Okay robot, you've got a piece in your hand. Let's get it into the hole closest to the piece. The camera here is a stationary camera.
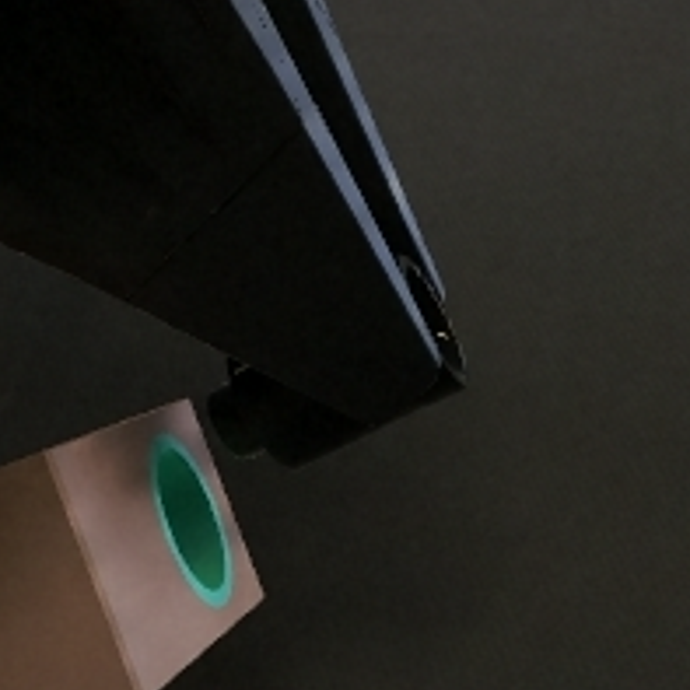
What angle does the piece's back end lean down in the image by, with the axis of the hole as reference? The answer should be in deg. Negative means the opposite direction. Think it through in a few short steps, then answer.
Leading end at x=225, y=426
20 mm back along its center line: x=366, y=355
If it were straight, that would be at x=374, y=370
The difference has a component of 17.5 px up in the image
At about 8.29 px/mm, that's 17.5 / 8.29 = 2.1 mm
Its back end leans asin(2.1 / 20) = 6° that way, so its leading end points down in the image
=> -6
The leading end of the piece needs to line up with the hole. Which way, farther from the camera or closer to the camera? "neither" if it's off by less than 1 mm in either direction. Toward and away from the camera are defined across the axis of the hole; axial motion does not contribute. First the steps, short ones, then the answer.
Leading end at x=225, y=426, hole at x=191, y=519
Gap along the axis ≈ 6.7 mm
Pushed straight in, it lands at x=176, y=445
Its miss has a component of 10.9 px farther from the camera
Scale that way ≈ 2.51 px/mm
Offset = 10.9 / 2.51 = 4.3 mm
=> Closer
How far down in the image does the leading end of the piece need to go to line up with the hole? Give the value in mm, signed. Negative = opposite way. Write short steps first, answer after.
Leading end at x=225, y=426, hole at x=191, y=519
Gap along the axis ≈ 6.7 mm
Pushed straight in, it lands at x=176, y=445
Its miss has a component of 74.7 px up in the image
Scale that way ≈ 8.14 px/mm
Offset = 74.7 / 8.14 = 9.2 mm
=> 9.2
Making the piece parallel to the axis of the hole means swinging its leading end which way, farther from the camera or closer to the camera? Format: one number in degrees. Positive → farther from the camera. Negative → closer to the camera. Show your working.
Leading end at x=225, y=426
20 mm back along its center line: x=366, y=355
If it were straight, that would be at x=374, y=370
The difference has a component of 0.8 px closer to the camera
At about 1.64 px/mm, that's 0.8 / 1.64 = 0.5 mm
Its back end leans asin(0.5 / 20) = 1° that way, so its leading end points farther from the camera
=> -1
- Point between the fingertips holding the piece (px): x=421, y=361
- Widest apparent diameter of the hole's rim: 152 px
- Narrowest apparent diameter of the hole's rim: 47 px
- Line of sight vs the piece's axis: 73°
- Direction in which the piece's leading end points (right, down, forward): [-0.86, 0.44, 0.26]
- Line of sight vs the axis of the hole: 72°
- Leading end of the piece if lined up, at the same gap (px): x=241, y=501
